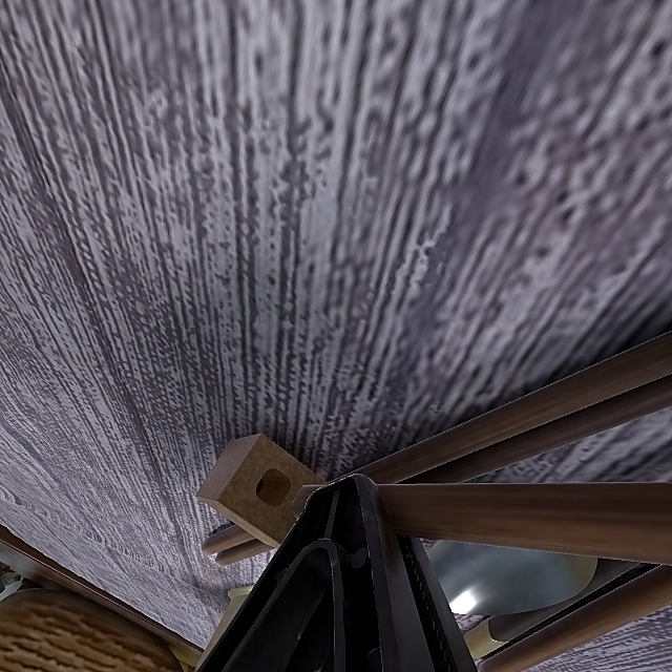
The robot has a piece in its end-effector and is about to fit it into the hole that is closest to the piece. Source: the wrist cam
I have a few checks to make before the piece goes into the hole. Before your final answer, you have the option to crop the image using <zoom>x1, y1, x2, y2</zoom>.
<zoom>230, 440, 340, 550</zoom>
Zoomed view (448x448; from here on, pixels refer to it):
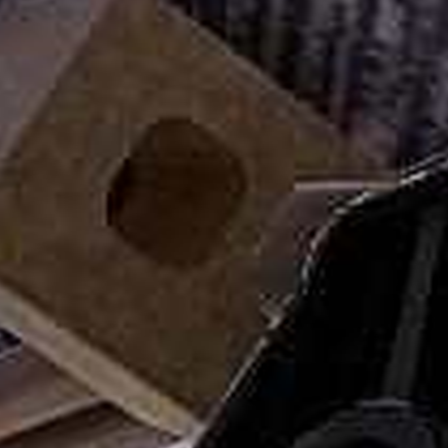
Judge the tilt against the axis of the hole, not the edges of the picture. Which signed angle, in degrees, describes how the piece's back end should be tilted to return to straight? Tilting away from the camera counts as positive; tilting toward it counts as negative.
-11°
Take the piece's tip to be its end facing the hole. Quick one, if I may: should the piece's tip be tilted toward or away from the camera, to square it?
Away
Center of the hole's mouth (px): x=178, y=193
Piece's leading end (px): x=305, y=264
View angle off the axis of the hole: 21 deg
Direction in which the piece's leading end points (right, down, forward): [-0.66, 0.27, 0.71]
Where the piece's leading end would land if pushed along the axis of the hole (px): x=166, y=243
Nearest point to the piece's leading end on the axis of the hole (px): x=317, y=204
